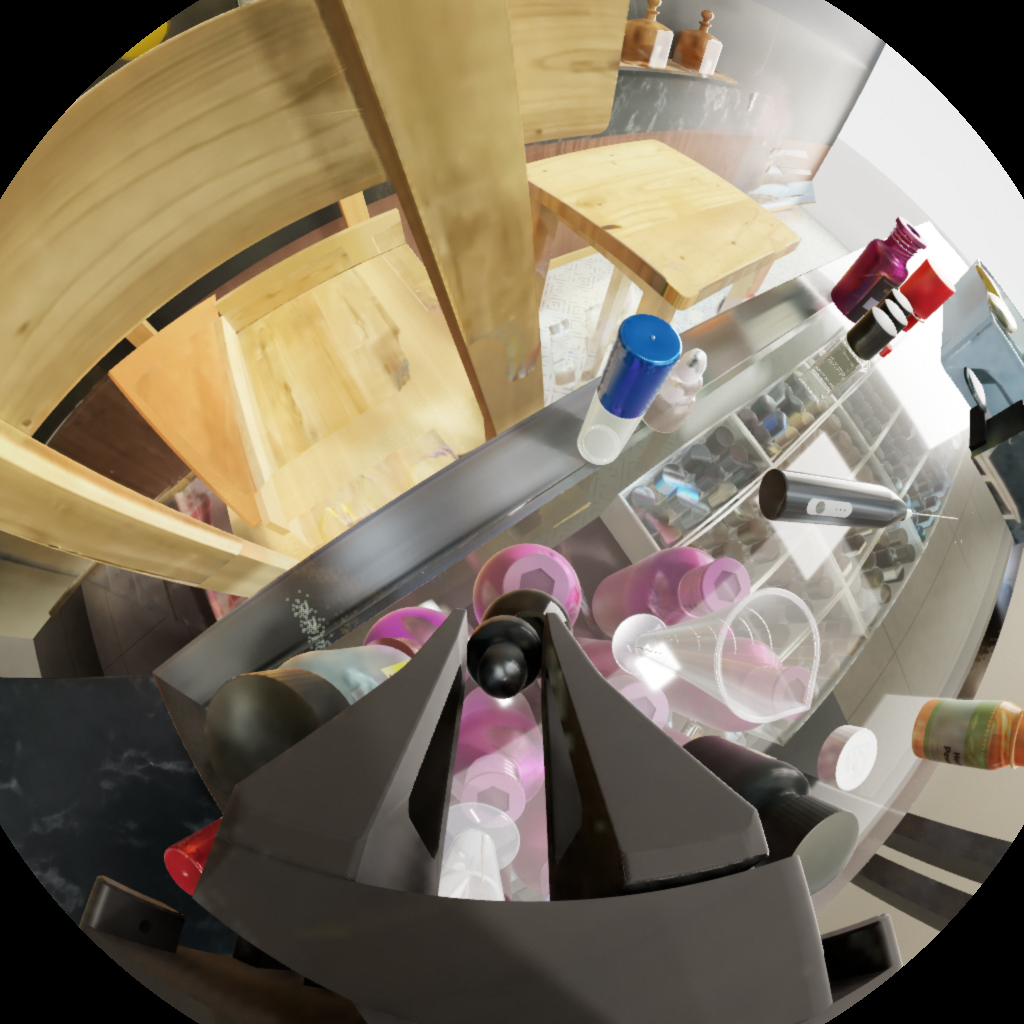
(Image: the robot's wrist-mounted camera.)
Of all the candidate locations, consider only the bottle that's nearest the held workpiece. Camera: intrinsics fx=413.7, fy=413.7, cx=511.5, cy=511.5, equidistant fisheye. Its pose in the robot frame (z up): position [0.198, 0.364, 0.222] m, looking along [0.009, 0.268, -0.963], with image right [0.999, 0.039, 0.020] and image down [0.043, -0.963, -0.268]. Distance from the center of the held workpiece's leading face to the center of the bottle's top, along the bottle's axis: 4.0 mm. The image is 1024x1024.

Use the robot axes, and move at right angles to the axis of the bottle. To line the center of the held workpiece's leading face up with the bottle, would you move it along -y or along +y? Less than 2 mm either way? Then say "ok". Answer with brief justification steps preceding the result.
Move right ≈ 8.0 mm, along [1.00, 0.04, 0.00]
Move down in the image ≈ -3.9 mm, along [0.04, -1.00, 0.00]
y: 8.0 × 0.04 + -3.9 × -1.0 = 4.2 mm
Answer: +y
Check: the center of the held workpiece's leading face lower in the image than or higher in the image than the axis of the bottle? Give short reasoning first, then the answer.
Leading end at (505, 650), bottle at (530, 636)
Gap along the axis ≈ 4.0 mm
Pushed straight on, it lands at (505, 649)
Its miss has a component of 12.3 px down in the image
Scale that way ≈ 3.15 px/mm
Offset = 12.3 / 3.15 = 3.9 mm
Answer: Lower
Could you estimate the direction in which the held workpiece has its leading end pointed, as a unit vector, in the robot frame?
[0.02, 0.14, -0.99]
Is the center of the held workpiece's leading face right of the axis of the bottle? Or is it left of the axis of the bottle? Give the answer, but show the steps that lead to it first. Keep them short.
Leading end at (505, 650), bottle at (530, 636)
Gap along the axis ≈ 4.0 mm
Pushed straight on, it lands at (505, 649)
Its miss has a component of 25.5 px left
Scale that way ≈ 3.2 px/mm
Offset = 25.5 / 3.2 = 8.0 mm
Answer: Left
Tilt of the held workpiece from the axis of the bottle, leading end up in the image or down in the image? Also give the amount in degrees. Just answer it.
Up, 8 degrees
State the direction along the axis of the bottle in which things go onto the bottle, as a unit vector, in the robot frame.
[0.00, 0.00, -1.00]
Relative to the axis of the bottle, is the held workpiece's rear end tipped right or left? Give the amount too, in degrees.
Left, 2 degrees
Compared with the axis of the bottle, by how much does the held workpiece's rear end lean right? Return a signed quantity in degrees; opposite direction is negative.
-2
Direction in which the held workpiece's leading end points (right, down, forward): [0.01, 0.13, 0.99]
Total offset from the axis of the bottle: 8.9 mm
